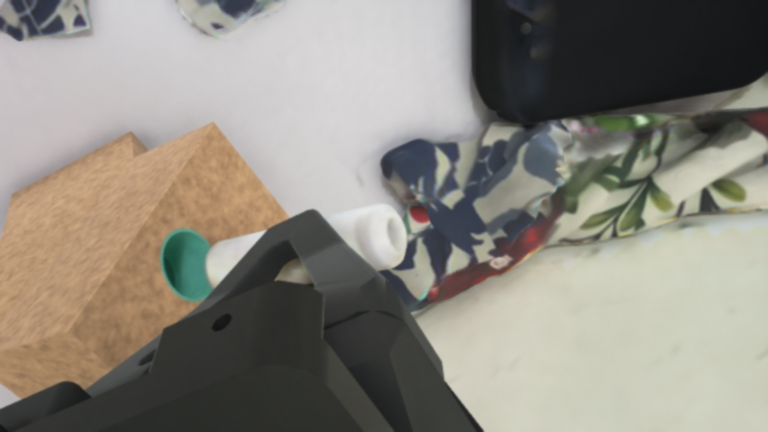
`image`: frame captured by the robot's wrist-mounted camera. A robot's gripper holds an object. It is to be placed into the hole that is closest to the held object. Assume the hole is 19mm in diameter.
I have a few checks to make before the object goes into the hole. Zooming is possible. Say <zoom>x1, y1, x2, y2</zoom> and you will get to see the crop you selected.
<zoom>70, 102, 400, 432</zoom>
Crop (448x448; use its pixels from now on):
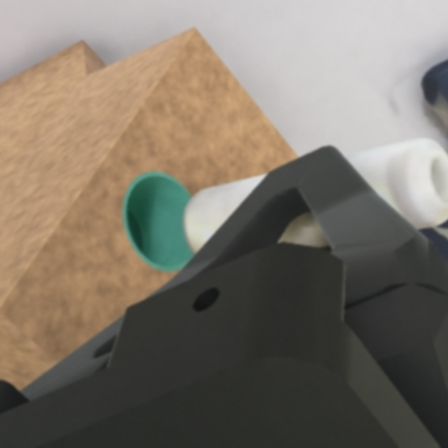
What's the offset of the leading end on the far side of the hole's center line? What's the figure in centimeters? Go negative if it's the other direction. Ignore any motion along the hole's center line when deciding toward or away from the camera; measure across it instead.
0.72
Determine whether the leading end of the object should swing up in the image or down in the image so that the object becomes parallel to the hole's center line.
Down
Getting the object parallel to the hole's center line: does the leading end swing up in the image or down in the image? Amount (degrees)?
4.0 degrees down
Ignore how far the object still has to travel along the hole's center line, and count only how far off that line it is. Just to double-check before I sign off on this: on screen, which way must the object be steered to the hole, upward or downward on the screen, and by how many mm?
Upward, 4.1 mm
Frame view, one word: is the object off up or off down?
down
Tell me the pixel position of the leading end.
(203,228)
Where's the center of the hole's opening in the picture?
(163,220)
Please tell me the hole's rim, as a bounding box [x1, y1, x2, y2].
[126, 175, 197, 267]
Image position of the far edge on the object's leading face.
(226,221)
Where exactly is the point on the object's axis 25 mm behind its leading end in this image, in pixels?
(297,209)
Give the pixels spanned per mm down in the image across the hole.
4.9
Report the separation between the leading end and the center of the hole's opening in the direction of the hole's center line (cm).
0.31
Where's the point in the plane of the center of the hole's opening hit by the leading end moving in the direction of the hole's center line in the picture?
(193,232)
